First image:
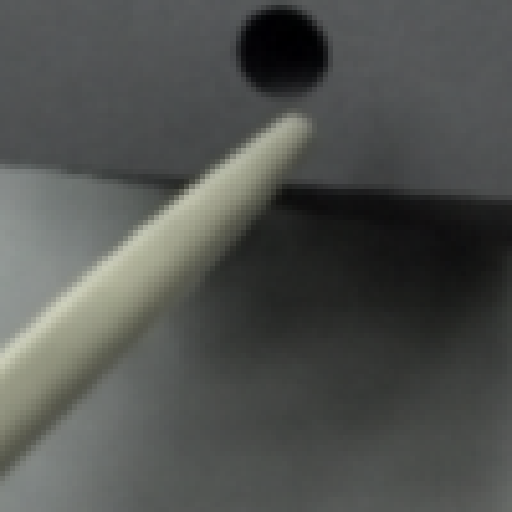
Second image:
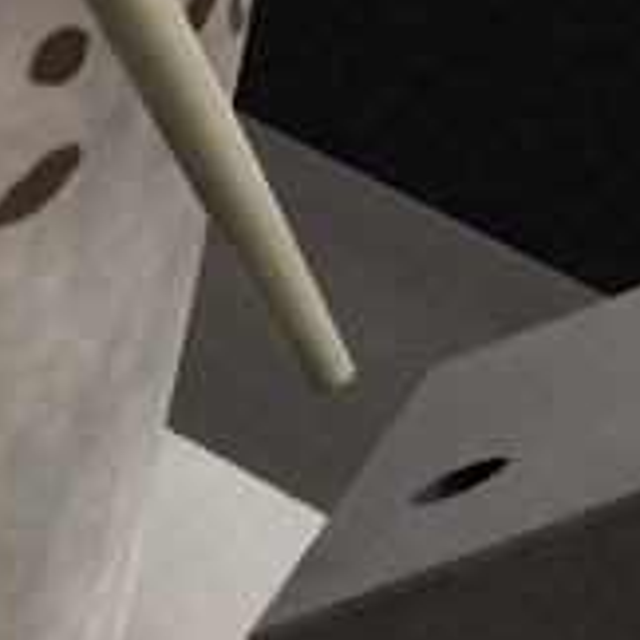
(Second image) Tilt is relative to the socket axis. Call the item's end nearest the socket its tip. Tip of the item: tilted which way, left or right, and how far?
4° to the right
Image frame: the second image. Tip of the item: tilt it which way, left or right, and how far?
4° to the left
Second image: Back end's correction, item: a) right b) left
a
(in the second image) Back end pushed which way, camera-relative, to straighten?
Toward the camera.
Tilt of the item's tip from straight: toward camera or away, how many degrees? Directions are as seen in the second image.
Toward, 7°
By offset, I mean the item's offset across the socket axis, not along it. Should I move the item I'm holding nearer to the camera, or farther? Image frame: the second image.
I should move it farther.
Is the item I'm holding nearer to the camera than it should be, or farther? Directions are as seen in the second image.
It's nearer than it should be.
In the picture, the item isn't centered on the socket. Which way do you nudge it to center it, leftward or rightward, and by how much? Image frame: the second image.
Rightward, 4.3 mm
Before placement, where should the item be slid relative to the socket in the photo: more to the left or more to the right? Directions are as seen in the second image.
It should be slid more to the right.
